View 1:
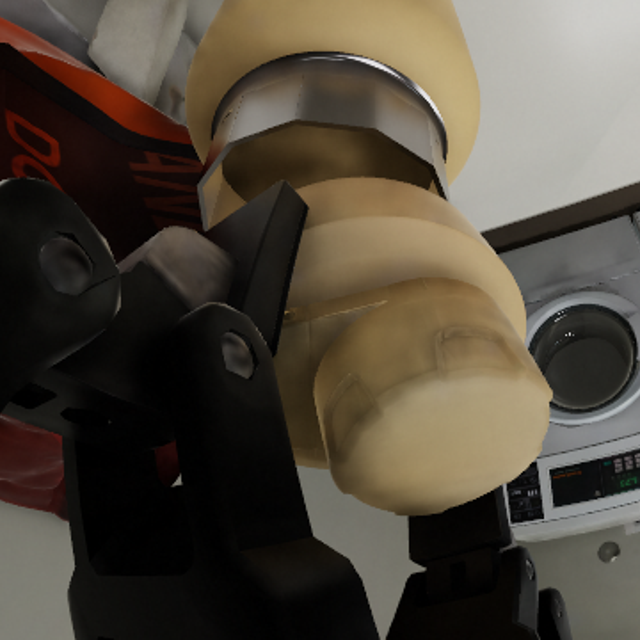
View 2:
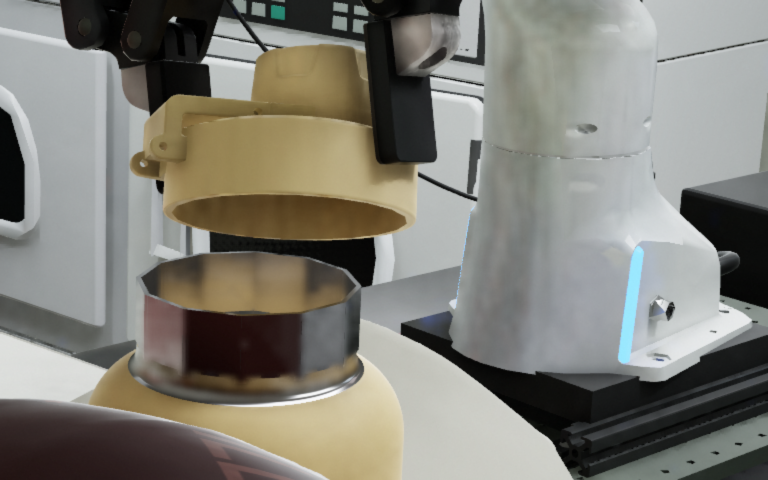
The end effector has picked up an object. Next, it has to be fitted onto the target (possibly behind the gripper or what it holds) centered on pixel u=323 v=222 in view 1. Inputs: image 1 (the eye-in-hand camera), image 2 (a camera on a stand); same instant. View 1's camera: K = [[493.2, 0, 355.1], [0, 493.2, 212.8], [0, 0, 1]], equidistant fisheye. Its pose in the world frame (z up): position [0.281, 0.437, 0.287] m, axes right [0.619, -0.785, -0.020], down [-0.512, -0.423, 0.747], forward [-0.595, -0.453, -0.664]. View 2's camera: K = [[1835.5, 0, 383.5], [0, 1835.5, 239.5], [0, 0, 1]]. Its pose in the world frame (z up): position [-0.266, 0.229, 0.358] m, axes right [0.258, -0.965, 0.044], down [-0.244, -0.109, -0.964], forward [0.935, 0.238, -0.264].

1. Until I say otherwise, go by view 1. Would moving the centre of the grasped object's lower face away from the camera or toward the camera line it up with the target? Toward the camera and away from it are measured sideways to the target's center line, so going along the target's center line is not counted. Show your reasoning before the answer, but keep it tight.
View 1: leading end at (353, 314), target at (323, 222)
View 2: leading end at (289, 218), target at (249, 281)
Let g be the gap along the axis, d the offset away from view 1's camera, and s the offset to the right in view 1
s ≈ 8.4 mm
In view 1 it looks 21.1 mm out along the axis: 0.76 g + 0.65 d - 0.03 s = 21.1
In view 2 it looks 17.7 mm out along the axis: 0.96 g - 0.28 d + 0.08 s = 17.7
Solving: g = 20.4 mm, d = 9.0 mm
So: Toward

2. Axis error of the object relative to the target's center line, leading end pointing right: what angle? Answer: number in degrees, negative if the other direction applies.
-8

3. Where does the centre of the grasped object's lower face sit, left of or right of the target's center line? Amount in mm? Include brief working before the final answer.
Leading end at (353, 314), target at (323, 222)
Gap along the axis ≈ 20.4 mm
Pushed straight on, it lands at (355, 246)
Its miss has a component of 33.2 px right
Scale that way ≈ 3.96 px/mm
Offset = 33.2 / 3.96 = 8.4 mm
So: 8.4 mm right

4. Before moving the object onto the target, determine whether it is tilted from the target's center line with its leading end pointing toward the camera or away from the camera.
Away
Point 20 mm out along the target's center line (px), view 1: (317, 290)
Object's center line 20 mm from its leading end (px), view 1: (366, 371)
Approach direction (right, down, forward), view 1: [0.02, -0.75, 0.66]
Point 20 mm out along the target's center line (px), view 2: (251, 212)
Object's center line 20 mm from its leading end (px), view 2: (292, 147)
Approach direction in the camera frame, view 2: [-0.04, 0.96, 0.26]
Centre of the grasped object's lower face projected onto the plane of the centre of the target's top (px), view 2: (287, 289)
